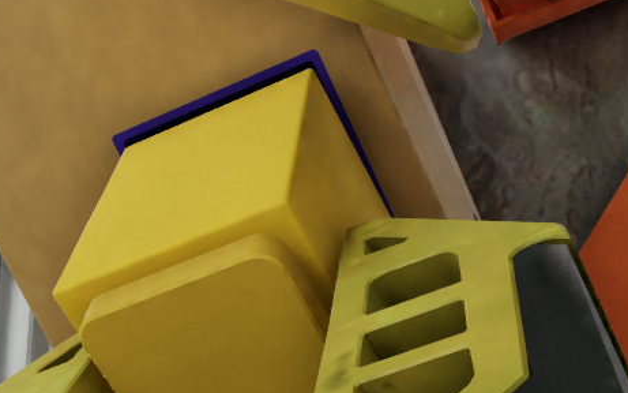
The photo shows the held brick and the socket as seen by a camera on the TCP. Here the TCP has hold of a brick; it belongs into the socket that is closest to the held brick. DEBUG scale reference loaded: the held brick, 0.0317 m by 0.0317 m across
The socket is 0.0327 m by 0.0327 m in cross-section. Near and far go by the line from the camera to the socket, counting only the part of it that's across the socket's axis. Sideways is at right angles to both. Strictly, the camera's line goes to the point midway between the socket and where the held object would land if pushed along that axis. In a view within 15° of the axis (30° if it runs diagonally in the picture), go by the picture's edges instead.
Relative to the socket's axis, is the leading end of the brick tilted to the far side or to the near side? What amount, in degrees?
Near side, 7°

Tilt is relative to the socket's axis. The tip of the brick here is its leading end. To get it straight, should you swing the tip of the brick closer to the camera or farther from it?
farther

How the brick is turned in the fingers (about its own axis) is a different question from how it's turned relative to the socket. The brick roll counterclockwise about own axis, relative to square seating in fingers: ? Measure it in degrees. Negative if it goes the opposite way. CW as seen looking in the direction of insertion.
1

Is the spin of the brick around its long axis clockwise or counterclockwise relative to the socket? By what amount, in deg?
0°

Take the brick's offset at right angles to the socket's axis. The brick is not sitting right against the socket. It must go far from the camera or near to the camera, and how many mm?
Far from the camera, by 2 mm.

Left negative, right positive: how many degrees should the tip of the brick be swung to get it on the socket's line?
6°
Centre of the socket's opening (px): (260, 195)
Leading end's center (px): (265, 195)
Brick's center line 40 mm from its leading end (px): (226, 359)
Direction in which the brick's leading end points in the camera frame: [0.10, -0.43, 0.90]
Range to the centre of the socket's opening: 17.0 cm
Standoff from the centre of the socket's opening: 0.003 m
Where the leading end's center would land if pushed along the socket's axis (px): (268, 188)
